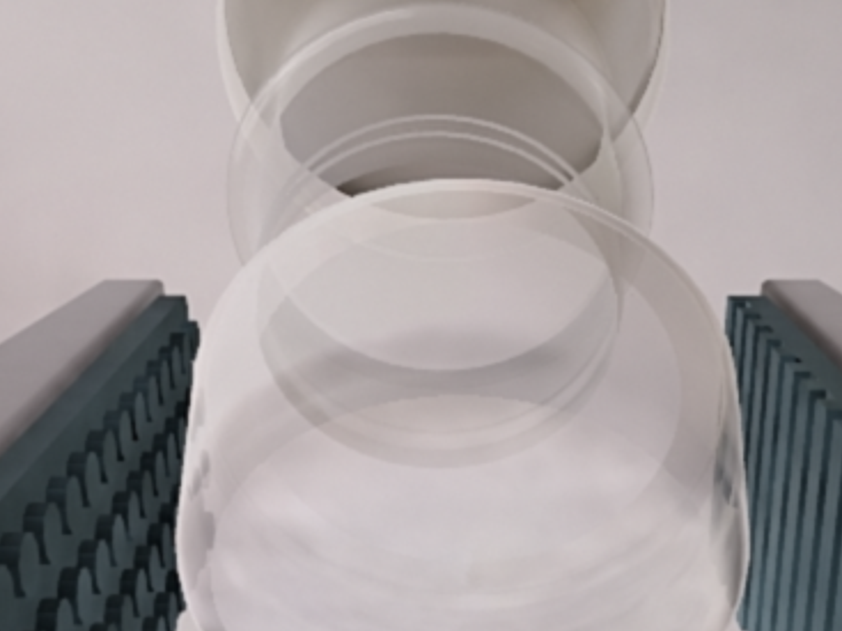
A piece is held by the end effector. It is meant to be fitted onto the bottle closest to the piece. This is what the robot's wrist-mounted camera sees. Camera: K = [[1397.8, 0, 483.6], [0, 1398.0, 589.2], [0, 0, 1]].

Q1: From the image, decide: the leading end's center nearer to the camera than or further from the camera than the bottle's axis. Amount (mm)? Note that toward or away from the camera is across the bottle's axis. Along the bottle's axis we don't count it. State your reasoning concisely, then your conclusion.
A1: Leading end at (465, 410), bottle at (438, 310)
Gap along the axis ≈ 18.7 mm
Pushed straight on, it lands at (465, 282)
Its miss has a component of 28.6 px nearer to the camera
Scale that way ≈ 9.59 px/mm
Offset = 28.6 / 9.59 = 3.0 mm
Final answer: Nearer, 3.0 mm

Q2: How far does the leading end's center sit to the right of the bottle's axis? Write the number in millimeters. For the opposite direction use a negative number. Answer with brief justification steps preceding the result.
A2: Leading end at (465, 410), bottle at (438, 310)
Gap along the axis ≈ 18.7 mm
Pushed straight on, it lands at (465, 282)
Its miss has a component of 26.8 px to the right
Scale that way ≈ 11.17 px/mm
Offset = 26.8 / 11.17 = 2.4 mm
Final answer: 2.4

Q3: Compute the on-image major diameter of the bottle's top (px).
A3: 369 px

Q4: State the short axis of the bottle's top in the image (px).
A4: 313 px

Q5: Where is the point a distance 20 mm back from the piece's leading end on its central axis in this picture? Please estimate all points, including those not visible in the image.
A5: (462, 592)

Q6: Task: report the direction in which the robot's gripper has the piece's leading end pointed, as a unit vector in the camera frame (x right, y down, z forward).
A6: [0.00, -0.72, 0.69]

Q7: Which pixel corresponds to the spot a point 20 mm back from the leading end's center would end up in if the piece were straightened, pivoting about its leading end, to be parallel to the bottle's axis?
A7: (465, 587)

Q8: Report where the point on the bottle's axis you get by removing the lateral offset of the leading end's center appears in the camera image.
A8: (435, 439)
